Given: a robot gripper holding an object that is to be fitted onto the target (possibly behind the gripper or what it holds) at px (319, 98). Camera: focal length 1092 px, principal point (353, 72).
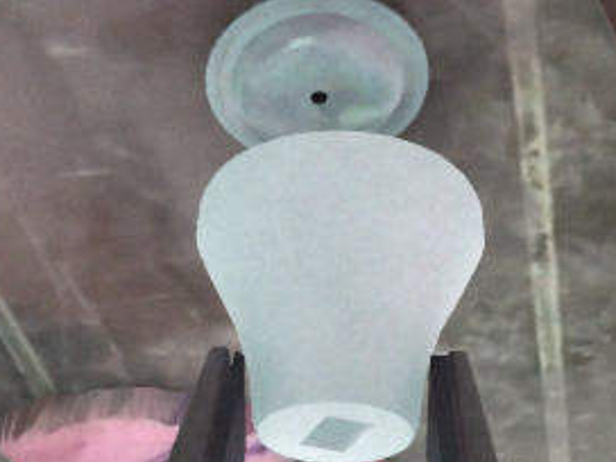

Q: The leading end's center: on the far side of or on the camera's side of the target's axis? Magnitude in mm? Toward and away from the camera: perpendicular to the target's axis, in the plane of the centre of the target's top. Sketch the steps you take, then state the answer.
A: Leading end at (341, 213), target at (319, 98)
Gap along the axis ≈ 28.5 mm
Pushed straight on, it lands at (333, 122)
Its miss has a component of 25.7 px away from the camera
Scale that way ≈ 3.37 px/mm
Offset = 25.7 / 3.37 = 7.6 mm
Answer: far side, 7.6 mm
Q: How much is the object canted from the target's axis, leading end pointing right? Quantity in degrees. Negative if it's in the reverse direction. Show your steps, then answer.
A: Leading end at (341, 213)
30 mm back along its center line: (337, 347)
If it were straight, that would be at (350, 330)
The difference has a component of 14.2 px left
At about 5.33 px/mm, that's 14.2 / 5.33 = 2.7 mm
Its rear end leans asin(2.7 / 30) = 5° that way, so its leading end points right
Answer: 5
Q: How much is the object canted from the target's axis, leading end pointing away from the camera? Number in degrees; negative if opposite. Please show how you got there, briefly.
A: If it were straight, the object would be seen about 46° from end-on
It's seen about 57° from end-on
Its rear end leans 57 - 46 = 11° away from the camera, so its leading end points towards the camera
Answer: -11
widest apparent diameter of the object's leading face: 278 px
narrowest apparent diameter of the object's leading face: 154 px
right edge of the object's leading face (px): (480, 212)
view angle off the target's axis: 40°
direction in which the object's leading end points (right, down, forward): [0.01, -0.76, 0.65]
